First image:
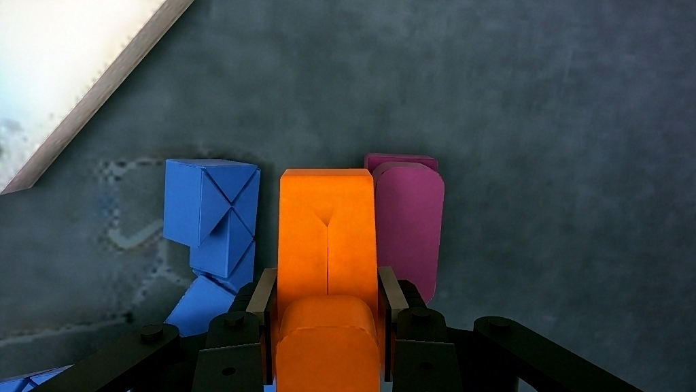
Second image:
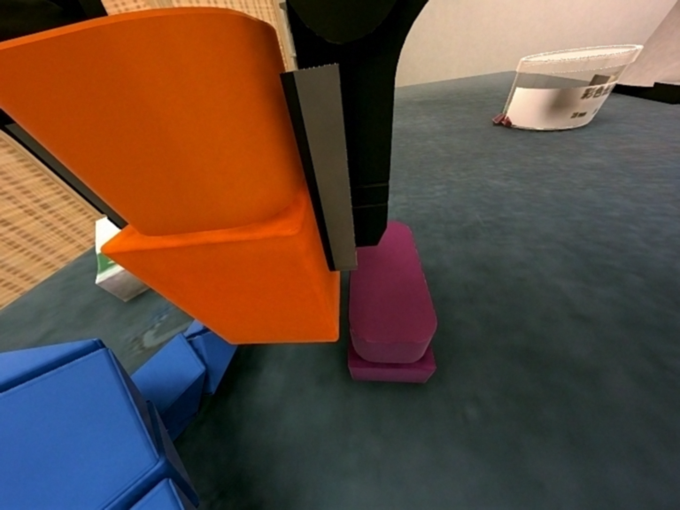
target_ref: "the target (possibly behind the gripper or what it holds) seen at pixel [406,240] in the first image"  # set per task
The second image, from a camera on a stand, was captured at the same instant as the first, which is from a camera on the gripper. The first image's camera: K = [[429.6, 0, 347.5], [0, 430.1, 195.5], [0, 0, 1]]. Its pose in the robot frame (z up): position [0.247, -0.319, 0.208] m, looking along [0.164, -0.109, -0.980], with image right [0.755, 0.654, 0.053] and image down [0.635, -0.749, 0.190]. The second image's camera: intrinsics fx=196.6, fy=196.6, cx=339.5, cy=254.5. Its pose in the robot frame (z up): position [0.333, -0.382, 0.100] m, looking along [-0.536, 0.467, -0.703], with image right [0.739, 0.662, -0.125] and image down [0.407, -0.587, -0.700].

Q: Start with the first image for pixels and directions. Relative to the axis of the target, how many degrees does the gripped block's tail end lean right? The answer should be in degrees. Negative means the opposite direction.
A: -1
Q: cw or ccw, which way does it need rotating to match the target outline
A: cw
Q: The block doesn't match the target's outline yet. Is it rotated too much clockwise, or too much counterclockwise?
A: It's rotated too much counterclockwise.
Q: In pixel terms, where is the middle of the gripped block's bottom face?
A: [328, 250]
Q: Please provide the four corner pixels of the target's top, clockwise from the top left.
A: [376, 165], [447, 168], [434, 309], [367, 307]
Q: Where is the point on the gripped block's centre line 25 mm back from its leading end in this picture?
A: [327, 273]
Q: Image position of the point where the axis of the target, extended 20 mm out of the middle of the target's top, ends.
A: [416, 255]
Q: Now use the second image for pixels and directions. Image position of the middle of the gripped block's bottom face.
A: [300, 258]
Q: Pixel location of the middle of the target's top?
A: [384, 266]
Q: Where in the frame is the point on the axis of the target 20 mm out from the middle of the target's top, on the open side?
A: [386, 226]
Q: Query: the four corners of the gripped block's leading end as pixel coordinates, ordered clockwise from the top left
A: [280, 215], [341, 208], [339, 341], [228, 346]
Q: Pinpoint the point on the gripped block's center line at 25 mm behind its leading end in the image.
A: [276, 200]
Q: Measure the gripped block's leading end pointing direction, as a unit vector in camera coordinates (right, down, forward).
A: [0.14, 0.70, 0.70]
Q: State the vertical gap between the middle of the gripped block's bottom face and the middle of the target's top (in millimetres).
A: 8.9 mm
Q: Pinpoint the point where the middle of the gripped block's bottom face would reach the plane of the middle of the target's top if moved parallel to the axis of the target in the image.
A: [306, 273]
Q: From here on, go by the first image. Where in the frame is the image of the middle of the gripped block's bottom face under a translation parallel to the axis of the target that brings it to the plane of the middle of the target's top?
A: [327, 243]
